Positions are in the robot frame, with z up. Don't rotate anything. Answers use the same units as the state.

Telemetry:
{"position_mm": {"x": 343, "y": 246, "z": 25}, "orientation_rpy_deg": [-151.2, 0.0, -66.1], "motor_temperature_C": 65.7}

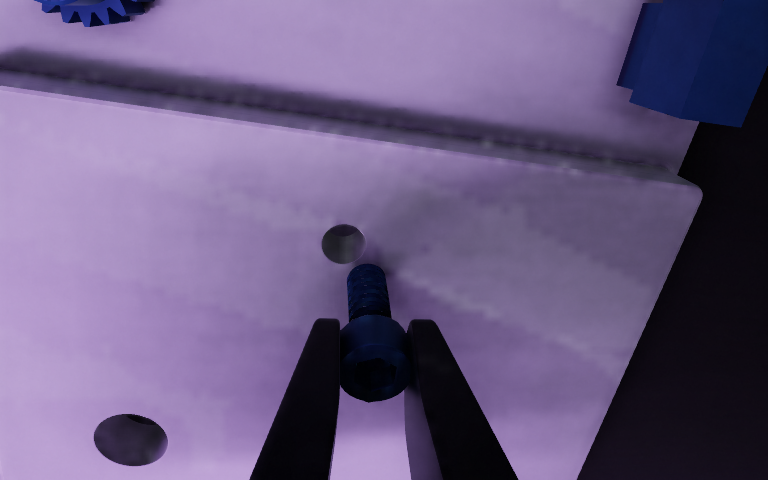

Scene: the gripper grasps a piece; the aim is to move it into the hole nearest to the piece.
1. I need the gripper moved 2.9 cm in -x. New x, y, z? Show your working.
Now at {"x": 343, "y": 246, "z": 25}
Move by {"x": -29, "y": 0, "z": 0}
x: 343 - 29 = 314
y: 246 + 0 = 246
z: 25 + 0 = 25
Answer: {"x": 314, "y": 246, "z": 25}
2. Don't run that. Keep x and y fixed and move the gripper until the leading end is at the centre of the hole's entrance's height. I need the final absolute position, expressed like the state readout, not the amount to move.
{"x": 343, "y": 246, "z": 23}
